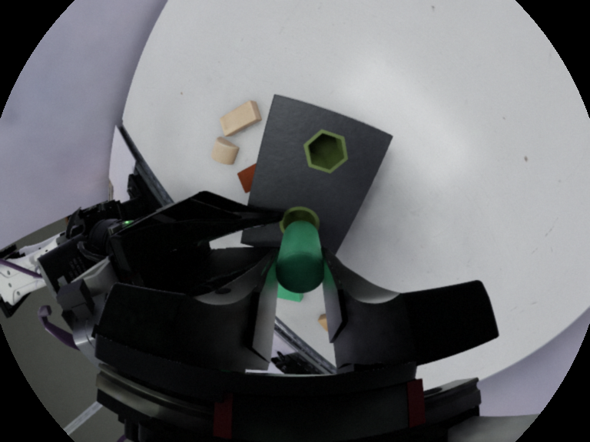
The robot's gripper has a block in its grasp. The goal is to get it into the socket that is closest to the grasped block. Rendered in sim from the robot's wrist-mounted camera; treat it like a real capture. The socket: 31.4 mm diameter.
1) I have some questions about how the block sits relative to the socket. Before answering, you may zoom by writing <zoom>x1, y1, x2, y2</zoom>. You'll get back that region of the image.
<zoom>210, 170, 370, 330</zoom>
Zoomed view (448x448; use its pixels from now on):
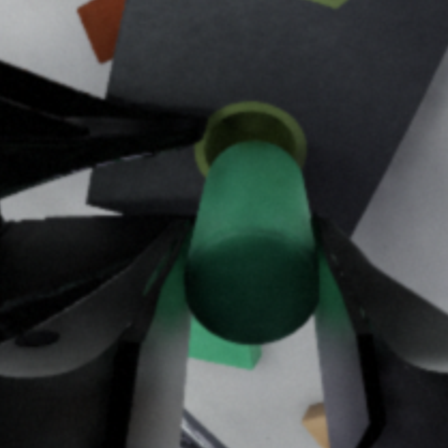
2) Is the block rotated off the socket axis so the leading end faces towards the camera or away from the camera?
Away
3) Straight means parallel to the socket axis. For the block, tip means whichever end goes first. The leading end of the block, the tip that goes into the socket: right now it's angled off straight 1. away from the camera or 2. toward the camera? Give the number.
1
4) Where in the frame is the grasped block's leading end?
(254, 187)
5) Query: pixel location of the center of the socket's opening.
(250, 151)
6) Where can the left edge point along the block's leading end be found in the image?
(204, 185)
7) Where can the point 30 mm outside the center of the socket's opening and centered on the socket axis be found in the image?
(248, 209)
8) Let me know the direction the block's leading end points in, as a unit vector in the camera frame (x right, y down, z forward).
[0.03, -0.29, 0.96]
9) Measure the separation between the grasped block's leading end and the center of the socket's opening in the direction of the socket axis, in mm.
18.8 mm
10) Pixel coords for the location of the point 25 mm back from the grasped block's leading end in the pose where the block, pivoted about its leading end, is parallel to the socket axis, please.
(253, 242)
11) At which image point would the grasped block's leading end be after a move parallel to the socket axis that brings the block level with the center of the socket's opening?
(255, 152)
